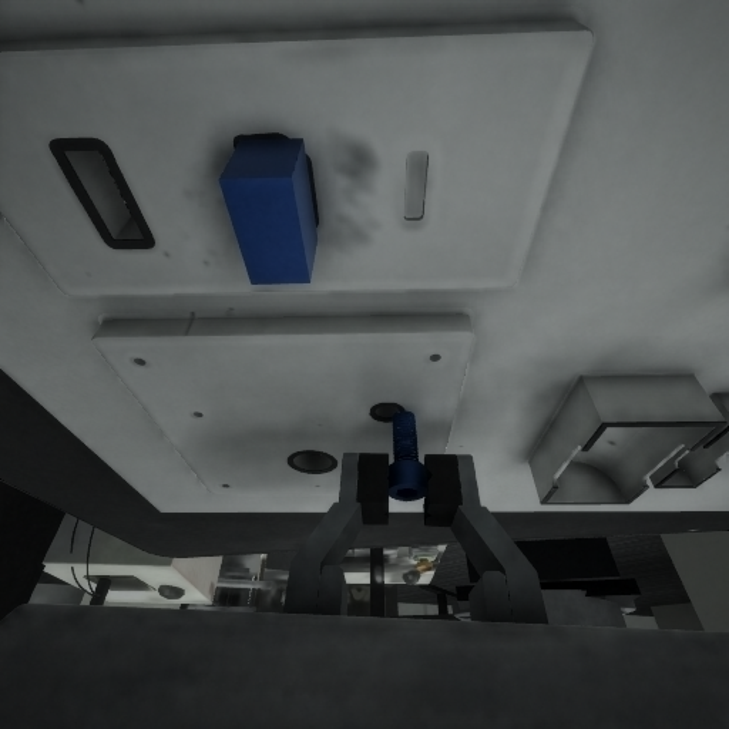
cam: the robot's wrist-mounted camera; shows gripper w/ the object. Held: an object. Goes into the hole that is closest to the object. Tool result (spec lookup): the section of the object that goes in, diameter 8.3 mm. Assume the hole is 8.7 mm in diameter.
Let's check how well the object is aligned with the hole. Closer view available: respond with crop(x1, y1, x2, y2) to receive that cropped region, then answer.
crop(310, 370, 460, 520)
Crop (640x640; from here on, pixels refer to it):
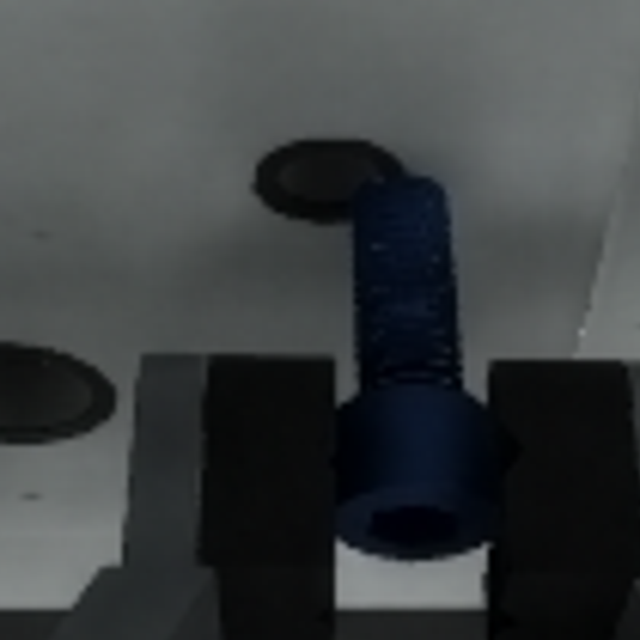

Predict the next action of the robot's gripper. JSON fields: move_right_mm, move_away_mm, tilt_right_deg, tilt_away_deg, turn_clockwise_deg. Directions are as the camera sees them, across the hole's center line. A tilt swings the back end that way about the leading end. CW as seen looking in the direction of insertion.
{"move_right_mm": -5.6, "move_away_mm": -1.6, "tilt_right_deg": 1, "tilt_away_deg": 1, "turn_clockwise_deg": 0}

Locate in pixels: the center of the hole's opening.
(330, 182)

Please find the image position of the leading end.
(398, 197)

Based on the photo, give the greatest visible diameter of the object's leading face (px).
98 px

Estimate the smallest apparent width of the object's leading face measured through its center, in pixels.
56 px

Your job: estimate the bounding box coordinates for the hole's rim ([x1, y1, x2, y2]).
[277, 151, 382, 211]

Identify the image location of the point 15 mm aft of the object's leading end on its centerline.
(406, 357)

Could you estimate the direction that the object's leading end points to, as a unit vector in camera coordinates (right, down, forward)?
[0.02, -0.74, 0.67]

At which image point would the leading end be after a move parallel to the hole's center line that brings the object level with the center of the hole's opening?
(398, 190)

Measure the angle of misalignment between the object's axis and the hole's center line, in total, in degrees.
1°
